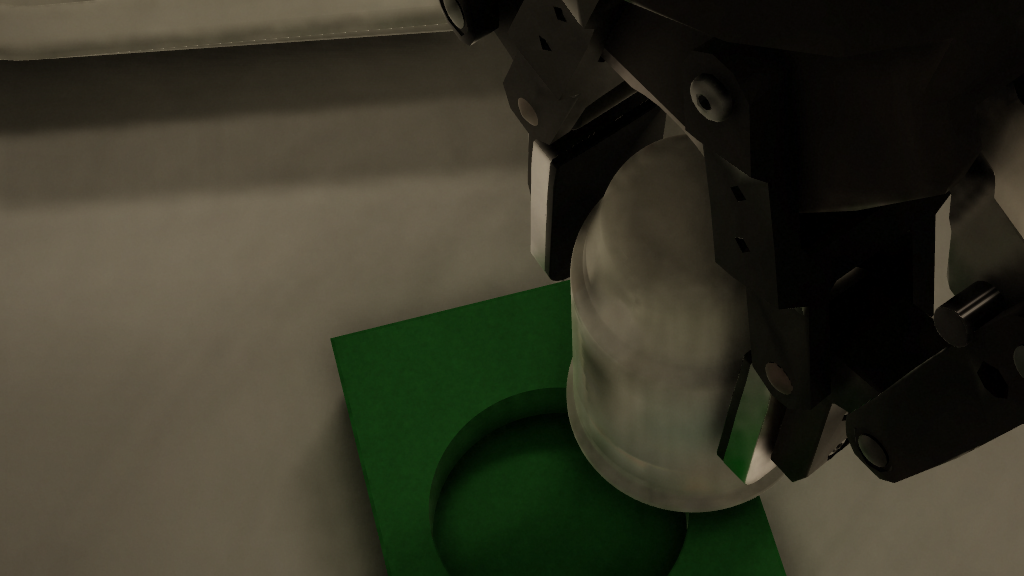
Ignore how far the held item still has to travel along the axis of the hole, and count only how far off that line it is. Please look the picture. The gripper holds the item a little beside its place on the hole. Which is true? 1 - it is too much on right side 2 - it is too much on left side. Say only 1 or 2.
1
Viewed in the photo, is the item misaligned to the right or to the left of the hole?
Right
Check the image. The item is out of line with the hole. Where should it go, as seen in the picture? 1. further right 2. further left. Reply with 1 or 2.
2
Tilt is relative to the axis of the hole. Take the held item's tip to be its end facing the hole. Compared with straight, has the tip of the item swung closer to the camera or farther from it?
farther
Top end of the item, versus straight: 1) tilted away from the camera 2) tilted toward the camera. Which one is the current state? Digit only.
2
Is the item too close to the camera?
No.
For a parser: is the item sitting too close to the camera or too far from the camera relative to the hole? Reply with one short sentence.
It is too far from the camera.
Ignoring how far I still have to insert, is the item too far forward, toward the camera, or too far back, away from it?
It's too far back.
